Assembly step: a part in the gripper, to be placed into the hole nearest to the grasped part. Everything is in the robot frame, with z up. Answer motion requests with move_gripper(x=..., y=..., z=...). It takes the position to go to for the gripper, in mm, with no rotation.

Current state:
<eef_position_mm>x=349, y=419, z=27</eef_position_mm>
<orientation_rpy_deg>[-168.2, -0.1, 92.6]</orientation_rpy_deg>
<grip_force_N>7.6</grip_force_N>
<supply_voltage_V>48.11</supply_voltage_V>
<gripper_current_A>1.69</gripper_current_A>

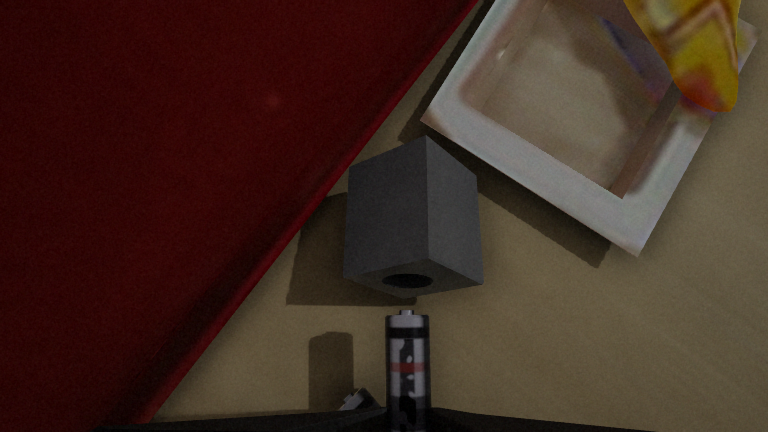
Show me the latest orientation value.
[-168.2, -0.1, 92.6]
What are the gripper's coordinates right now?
x=349, y=419, z=27
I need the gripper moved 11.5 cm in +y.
move_gripper(x=349, y=534, z=27)
